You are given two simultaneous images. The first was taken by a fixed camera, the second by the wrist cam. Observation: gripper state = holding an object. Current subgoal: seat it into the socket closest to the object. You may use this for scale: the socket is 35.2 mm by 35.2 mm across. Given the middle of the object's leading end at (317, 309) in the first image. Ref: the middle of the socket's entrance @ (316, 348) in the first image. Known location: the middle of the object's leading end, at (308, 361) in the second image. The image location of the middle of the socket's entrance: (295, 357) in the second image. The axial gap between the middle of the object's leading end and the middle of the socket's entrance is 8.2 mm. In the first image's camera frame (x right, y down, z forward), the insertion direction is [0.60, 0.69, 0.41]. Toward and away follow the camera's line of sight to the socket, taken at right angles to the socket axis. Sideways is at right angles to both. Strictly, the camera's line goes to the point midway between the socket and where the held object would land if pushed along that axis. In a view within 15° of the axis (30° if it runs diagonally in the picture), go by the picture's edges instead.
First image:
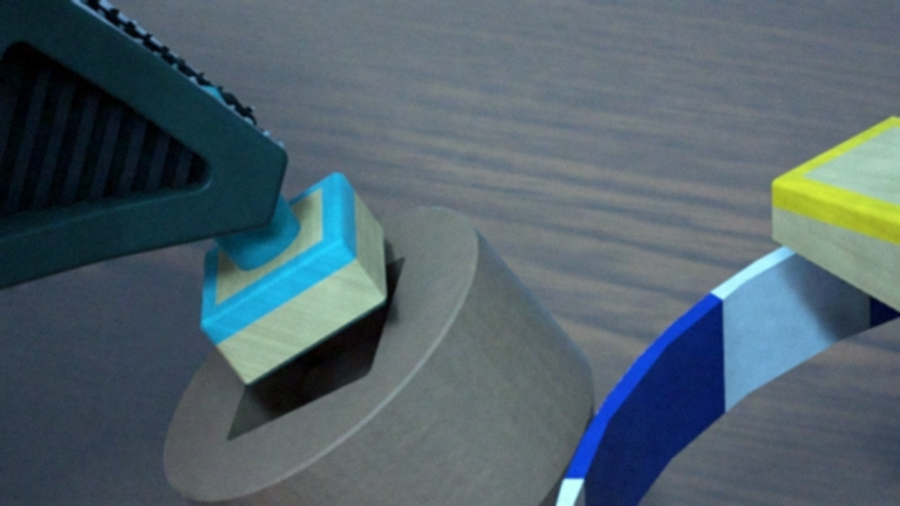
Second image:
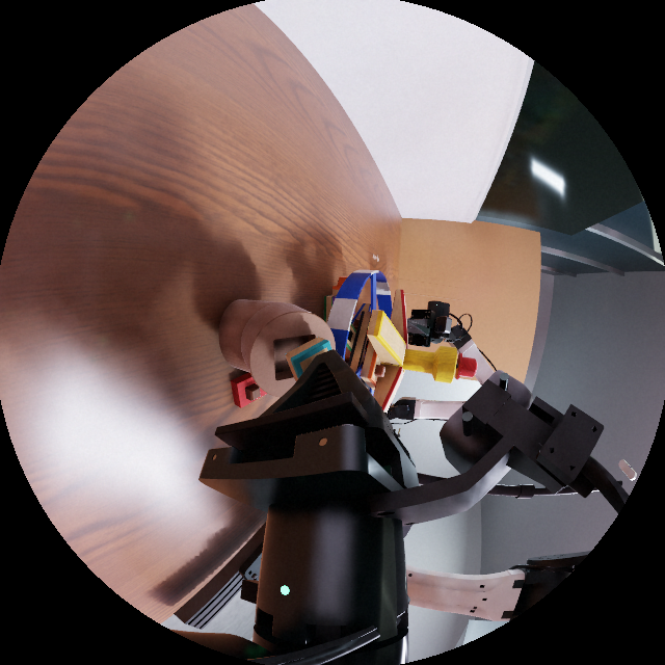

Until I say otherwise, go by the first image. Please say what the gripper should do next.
Tilt the object's rear end 5° left, pivoting on its leading end. Turn it 18° clockwise, as seen from its rear end. Shift the object 5.1 mm left and 5.5 mm farther from the camera. Then push it straight in.
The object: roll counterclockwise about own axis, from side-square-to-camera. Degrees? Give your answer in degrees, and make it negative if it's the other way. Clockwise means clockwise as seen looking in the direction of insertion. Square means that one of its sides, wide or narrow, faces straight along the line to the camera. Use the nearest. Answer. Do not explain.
-15
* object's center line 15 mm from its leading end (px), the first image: (271, 248)
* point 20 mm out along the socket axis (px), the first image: (250, 276)
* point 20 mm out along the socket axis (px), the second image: (306, 367)
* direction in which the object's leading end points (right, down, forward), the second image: [-0.55, -0.20, 0.81]
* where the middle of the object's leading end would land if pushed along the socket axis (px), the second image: (303, 357)
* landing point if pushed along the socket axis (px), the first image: (344, 339)
